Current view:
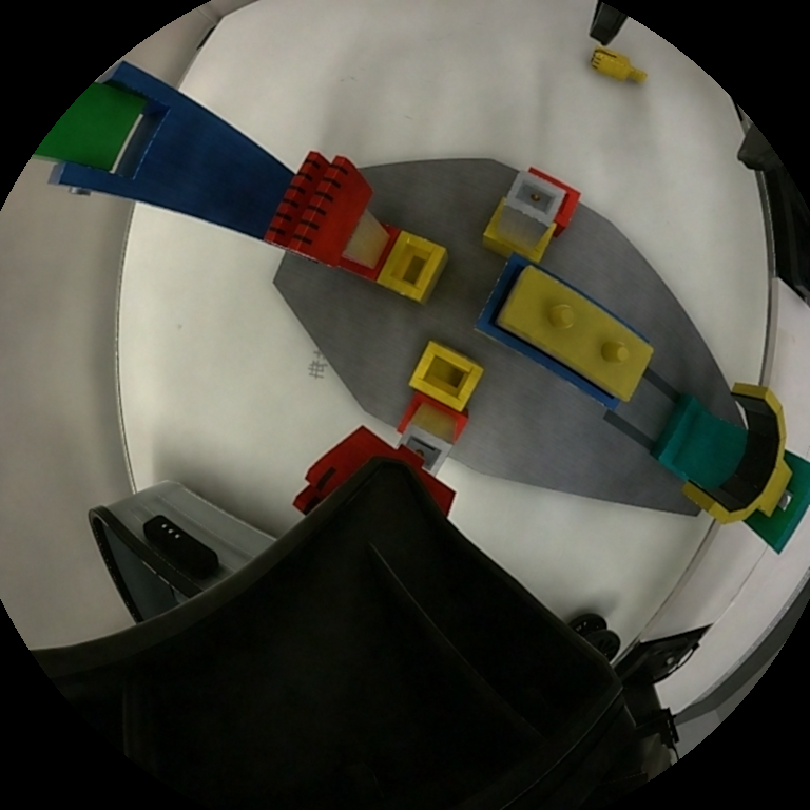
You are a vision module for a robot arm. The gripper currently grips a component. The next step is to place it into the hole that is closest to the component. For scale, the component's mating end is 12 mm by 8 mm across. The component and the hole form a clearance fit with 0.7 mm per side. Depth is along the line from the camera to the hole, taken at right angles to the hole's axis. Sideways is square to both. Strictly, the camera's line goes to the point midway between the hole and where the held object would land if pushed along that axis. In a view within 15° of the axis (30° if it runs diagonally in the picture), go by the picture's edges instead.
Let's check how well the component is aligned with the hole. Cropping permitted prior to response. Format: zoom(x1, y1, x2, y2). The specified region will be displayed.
zoom(360, 400, 470, 510)
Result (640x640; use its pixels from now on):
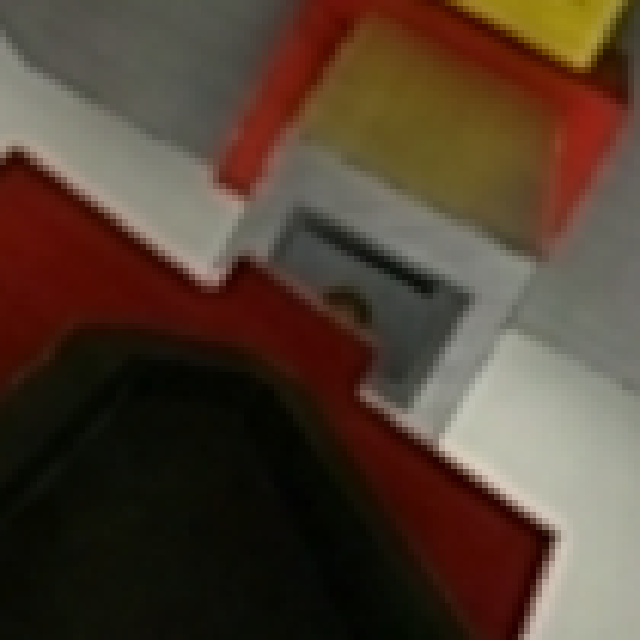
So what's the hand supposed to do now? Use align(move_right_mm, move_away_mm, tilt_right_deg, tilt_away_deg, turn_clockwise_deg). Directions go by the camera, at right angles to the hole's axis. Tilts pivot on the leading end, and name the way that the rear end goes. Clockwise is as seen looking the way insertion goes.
align(3.3, 2.6, 5, -7, -6)
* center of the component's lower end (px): (300, 315)
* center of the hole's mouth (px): (353, 308)
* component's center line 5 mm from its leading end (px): (279, 346)
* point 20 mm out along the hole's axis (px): (308, 416)
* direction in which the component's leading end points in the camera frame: [0.31, -0.28, 0.91]
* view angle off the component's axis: 31.1 deg
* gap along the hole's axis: 11.2 mm
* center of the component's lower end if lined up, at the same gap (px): (329, 365)
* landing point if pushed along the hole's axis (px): (326, 262)
